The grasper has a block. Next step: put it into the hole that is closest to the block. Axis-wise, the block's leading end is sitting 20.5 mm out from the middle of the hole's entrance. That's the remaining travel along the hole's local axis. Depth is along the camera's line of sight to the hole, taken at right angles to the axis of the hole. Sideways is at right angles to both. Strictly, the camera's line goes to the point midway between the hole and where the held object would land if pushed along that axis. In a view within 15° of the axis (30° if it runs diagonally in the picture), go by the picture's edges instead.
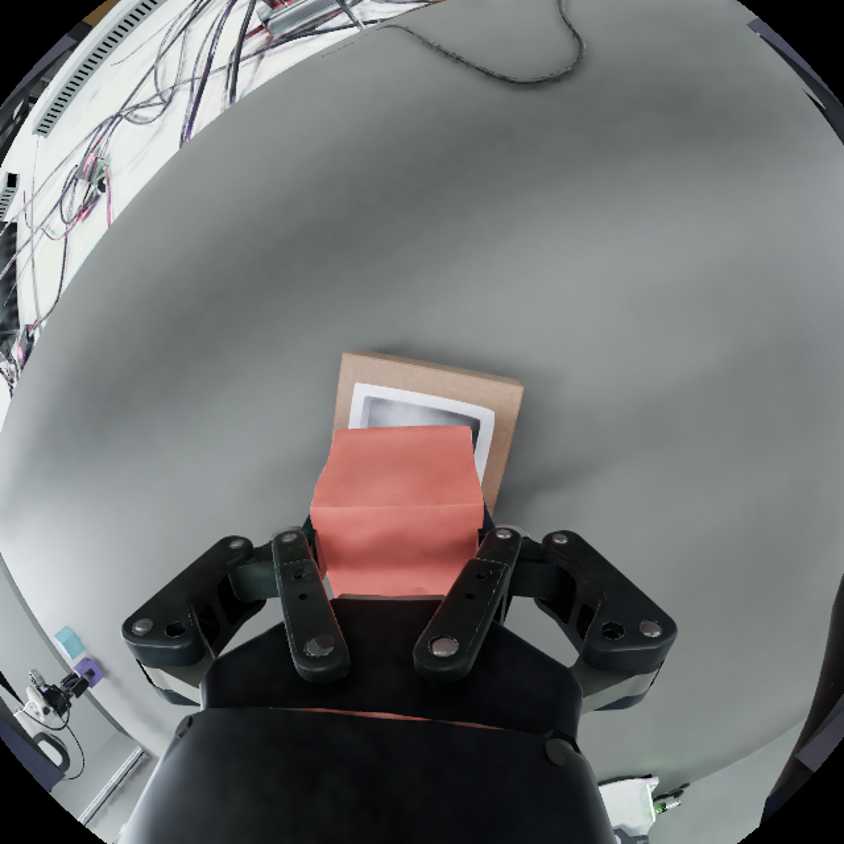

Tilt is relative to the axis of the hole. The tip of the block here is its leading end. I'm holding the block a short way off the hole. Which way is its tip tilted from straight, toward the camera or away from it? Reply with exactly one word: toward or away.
toward
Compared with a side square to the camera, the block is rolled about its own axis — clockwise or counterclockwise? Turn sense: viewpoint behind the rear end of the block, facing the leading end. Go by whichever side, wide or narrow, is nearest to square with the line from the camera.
Counterclockwise
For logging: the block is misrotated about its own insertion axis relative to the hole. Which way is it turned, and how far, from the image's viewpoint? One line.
counterclockwise 10 degrees
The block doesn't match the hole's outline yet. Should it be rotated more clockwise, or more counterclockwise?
It should be rotated more clockwise.
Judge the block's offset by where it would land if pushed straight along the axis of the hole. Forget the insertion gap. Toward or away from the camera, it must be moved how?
Toward the camera
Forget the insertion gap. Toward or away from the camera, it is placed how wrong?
Too far away from the camera
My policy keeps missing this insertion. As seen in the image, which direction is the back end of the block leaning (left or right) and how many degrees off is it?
Right, 16 degrees
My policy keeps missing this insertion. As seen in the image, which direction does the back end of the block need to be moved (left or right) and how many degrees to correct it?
Left, 16 degrees
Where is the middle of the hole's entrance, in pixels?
(413, 459)
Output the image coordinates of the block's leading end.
(406, 479)
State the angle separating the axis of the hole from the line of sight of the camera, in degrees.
22
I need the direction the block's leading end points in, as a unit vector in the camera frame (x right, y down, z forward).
[-0.02, -0.44, 0.90]
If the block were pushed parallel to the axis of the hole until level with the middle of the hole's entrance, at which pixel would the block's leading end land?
(414, 465)
